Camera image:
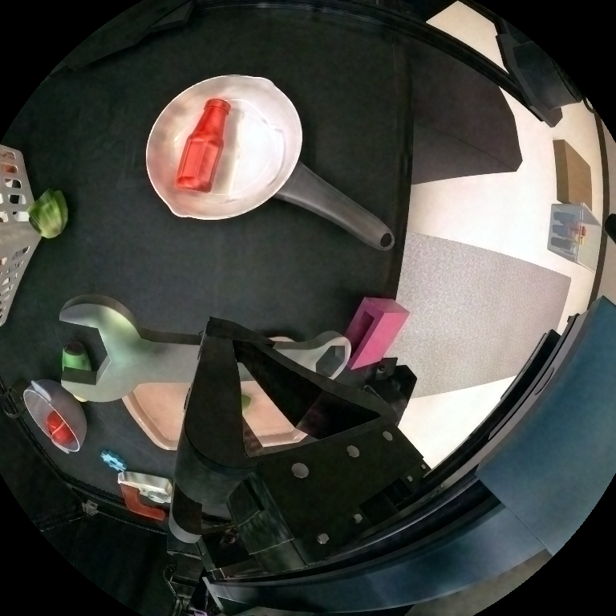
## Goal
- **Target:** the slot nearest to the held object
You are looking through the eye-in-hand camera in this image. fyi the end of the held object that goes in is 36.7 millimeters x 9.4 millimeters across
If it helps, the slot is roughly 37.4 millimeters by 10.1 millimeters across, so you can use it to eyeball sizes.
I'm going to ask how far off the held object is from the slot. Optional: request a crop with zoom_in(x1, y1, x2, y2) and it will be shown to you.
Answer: zoom_in(100, 210, 430, 540)
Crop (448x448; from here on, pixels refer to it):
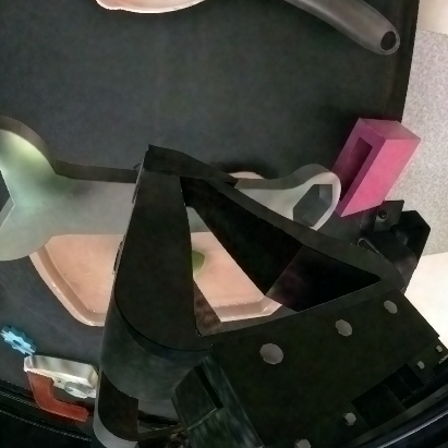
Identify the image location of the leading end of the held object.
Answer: (330, 200)
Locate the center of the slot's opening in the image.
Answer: (350, 170)
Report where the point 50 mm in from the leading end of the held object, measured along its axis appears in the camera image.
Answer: (256, 203)
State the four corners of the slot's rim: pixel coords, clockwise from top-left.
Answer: (359, 136), (373, 147), (341, 201), (329, 190)
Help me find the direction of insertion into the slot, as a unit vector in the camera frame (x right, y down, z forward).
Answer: [0.75, 0.01, 0.67]
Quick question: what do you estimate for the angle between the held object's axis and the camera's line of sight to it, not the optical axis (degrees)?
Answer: 36.8 deg
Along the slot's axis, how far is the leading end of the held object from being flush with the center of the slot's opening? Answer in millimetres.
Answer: 14.9 mm
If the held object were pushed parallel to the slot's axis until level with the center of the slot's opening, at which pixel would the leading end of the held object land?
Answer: (347, 197)
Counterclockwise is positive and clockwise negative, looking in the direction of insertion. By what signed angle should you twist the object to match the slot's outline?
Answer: -11.0°
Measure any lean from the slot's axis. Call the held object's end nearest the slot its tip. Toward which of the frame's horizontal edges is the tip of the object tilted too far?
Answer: Toward the bottom edge
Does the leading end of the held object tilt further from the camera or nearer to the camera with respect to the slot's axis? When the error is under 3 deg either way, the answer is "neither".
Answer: further
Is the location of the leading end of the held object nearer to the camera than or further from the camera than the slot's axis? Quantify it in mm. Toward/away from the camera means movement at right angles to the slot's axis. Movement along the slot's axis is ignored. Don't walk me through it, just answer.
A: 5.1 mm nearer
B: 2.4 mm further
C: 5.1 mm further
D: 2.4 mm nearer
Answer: C
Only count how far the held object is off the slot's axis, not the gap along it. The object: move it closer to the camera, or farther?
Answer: Closer
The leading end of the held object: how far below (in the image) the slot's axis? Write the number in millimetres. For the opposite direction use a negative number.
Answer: 14.3
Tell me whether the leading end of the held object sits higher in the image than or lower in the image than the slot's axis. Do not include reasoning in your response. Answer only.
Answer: lower
